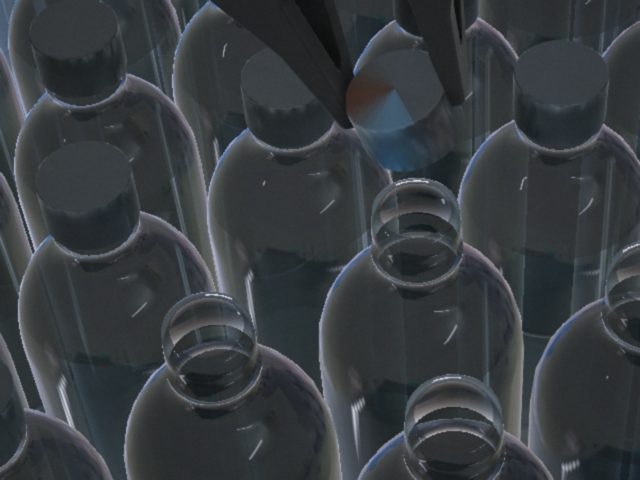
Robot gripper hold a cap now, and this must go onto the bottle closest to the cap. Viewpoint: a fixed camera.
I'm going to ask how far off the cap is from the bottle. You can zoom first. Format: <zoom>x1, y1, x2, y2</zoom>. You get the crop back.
<zoom>280, 40, 570, 330</zoom>
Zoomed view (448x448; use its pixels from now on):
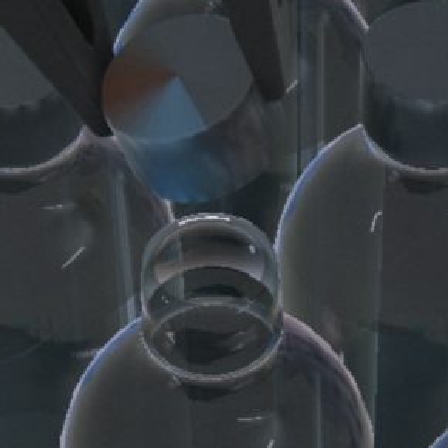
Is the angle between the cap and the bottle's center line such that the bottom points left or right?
right
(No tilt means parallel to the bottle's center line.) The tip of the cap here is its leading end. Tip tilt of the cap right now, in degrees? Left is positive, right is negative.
-15.5°
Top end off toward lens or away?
toward
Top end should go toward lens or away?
away
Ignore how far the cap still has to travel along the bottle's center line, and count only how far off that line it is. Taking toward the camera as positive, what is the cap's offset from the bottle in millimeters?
-2 mm
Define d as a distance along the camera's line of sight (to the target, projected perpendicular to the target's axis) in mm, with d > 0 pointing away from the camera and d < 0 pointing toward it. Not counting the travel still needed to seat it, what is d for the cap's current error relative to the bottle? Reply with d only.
2
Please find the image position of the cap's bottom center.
(207, 138)
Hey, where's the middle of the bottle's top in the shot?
(209, 262)
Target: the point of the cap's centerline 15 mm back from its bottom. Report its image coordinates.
(181, 82)
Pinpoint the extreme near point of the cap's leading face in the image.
(210, 200)
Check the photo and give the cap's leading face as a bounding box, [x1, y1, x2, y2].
[130, 75, 285, 202]
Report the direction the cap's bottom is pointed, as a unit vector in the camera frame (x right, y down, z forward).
[0.33, 0.57, 0.75]
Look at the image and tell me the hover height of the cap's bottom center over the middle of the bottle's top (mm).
30 mm
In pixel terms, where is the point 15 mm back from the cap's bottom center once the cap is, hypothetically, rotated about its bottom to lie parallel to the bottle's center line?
(204, 76)
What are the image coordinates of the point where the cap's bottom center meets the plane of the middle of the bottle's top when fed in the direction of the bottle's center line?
(211, 252)
